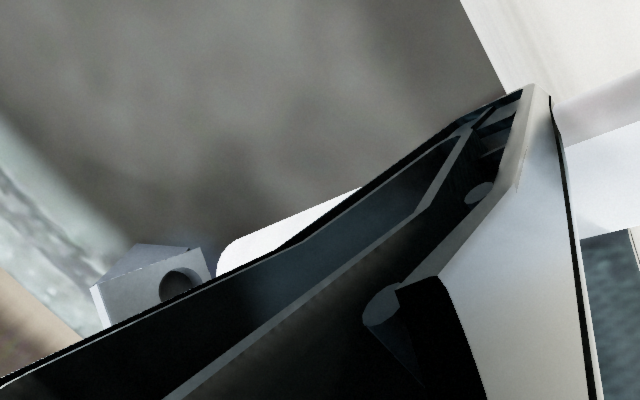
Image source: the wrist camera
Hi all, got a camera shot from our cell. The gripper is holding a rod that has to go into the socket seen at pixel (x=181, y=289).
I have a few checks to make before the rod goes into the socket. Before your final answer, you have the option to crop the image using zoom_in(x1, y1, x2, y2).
zoom_in(40, 90, 350, 400)
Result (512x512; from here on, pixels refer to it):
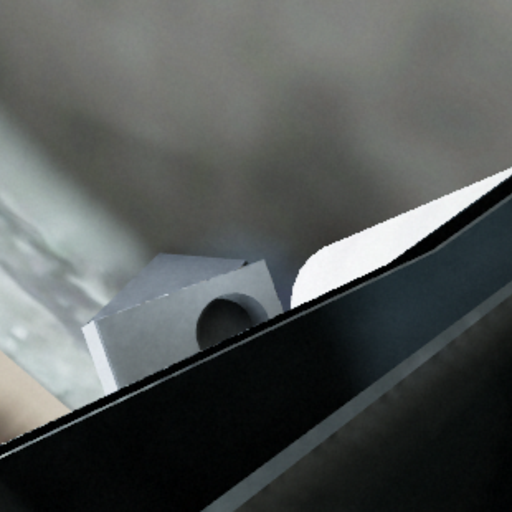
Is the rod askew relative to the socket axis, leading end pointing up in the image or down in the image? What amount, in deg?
down, 3 deg
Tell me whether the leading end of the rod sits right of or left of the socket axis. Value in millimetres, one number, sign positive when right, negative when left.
-17
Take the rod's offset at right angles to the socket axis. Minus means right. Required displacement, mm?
-17 mm
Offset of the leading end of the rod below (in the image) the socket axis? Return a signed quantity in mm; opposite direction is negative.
+6
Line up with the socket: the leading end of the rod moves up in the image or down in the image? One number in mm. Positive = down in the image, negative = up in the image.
-6
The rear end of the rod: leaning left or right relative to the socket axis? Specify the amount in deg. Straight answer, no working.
right, 2 deg
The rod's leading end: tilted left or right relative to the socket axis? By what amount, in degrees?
left, 2 deg
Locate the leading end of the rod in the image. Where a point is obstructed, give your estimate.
(352, 306)
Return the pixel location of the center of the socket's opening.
(234, 329)
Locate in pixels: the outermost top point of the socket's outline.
(237, 292)
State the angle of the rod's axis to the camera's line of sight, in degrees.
27 deg
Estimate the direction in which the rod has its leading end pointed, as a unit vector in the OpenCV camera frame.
[-0.55, 0.28, 0.79]
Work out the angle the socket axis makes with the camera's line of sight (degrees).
15 deg
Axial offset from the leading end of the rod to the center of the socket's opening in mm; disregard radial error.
Can't tell exactly from nearly end-on: roughly 138 to 167 mm. A look from the side would settle it.
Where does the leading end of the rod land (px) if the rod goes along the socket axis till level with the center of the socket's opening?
(183, 344)
